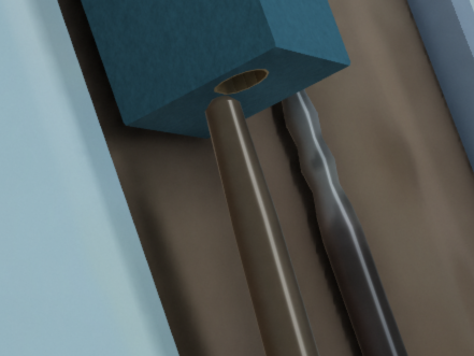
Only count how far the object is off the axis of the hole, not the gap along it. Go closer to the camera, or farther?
Farther.

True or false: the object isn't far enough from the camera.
True

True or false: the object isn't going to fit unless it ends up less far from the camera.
False

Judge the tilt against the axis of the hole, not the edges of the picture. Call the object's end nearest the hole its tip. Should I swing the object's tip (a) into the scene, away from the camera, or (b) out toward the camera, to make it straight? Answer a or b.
a

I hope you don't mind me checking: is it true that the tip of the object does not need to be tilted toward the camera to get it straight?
Yes

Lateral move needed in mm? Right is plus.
4.3 mm

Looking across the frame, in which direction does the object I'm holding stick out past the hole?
To the left.

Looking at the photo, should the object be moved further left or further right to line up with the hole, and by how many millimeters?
Further right, 4.3 mm

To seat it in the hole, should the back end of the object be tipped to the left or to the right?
right

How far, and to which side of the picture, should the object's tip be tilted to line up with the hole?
4° to the left
